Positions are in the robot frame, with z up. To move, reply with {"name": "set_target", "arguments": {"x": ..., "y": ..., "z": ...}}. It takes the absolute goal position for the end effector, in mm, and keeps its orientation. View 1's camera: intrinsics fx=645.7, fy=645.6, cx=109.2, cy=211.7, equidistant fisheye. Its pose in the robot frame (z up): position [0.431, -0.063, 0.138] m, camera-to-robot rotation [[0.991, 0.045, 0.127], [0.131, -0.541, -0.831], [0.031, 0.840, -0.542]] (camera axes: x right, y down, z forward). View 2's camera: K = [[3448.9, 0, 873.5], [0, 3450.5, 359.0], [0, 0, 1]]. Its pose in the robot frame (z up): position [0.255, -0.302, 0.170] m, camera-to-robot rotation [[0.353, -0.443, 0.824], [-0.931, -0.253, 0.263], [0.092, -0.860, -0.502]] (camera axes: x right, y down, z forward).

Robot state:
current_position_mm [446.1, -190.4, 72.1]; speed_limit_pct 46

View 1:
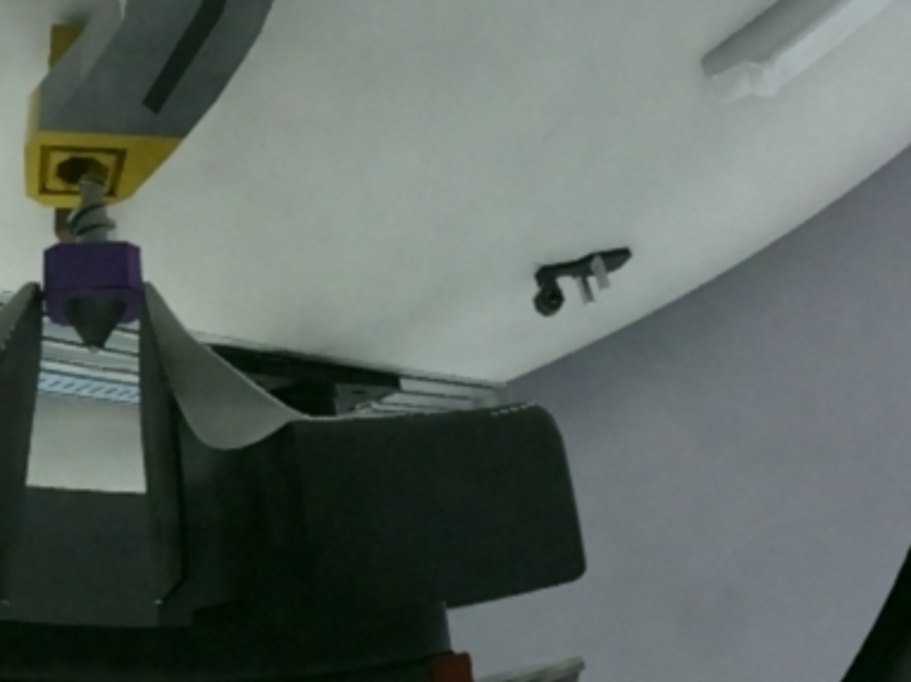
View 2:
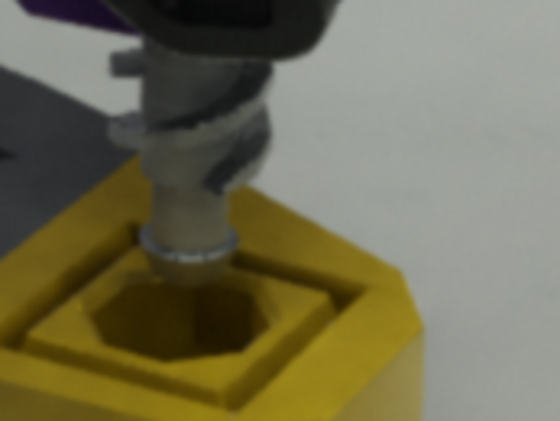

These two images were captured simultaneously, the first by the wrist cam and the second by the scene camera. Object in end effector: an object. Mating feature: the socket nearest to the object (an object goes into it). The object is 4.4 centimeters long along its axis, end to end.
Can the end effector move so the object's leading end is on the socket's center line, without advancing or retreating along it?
{"name": "set_target", "arguments": {"x": 443.5, "y": -191.3, "z": 72.1}}
